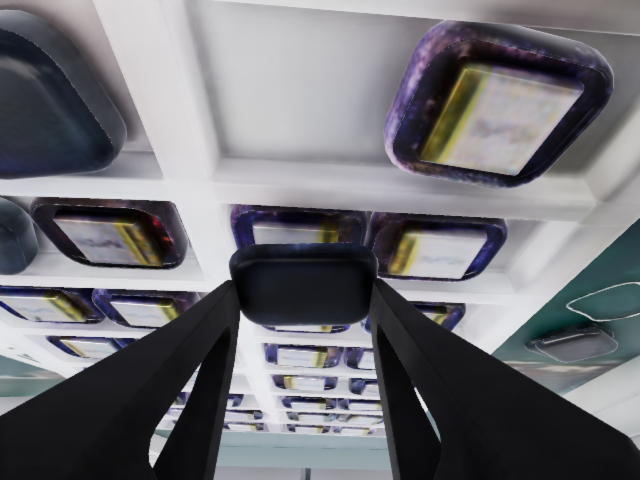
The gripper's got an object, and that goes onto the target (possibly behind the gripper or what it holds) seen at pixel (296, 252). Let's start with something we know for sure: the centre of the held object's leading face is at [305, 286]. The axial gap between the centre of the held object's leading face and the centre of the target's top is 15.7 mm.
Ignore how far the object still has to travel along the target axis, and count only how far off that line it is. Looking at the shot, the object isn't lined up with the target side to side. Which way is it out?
Right
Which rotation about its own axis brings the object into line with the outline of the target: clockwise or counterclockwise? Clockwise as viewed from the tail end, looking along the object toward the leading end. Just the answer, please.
Clockwise
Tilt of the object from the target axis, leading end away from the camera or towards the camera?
Away
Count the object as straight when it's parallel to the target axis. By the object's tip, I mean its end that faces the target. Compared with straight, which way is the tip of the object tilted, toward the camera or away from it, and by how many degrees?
Away from the camera, 11°
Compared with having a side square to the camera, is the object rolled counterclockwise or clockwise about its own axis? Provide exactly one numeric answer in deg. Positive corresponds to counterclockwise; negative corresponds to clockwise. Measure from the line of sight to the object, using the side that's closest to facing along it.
5
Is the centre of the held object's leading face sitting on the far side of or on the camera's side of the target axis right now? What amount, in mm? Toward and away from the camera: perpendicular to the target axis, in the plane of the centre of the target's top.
3 mm to the camera's side
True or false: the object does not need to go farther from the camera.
False
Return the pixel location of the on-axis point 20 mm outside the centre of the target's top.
[291, 302]
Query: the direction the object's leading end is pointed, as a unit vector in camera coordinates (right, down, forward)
[0.00, -0.66, 0.75]
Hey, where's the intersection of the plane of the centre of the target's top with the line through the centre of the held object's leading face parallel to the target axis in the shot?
[307, 248]
